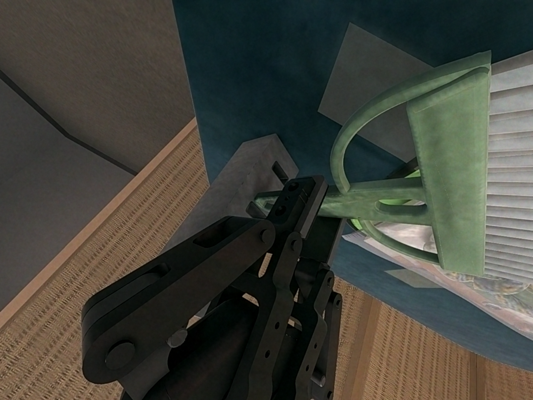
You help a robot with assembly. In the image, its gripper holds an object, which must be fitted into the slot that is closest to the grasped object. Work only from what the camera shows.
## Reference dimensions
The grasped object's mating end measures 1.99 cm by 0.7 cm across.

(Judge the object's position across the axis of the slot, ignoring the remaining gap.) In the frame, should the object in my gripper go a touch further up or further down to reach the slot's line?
down
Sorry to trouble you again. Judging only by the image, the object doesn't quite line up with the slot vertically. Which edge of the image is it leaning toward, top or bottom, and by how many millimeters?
Top, 10.7 mm
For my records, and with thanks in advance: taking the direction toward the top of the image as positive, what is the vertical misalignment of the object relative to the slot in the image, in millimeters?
+10.7 mm
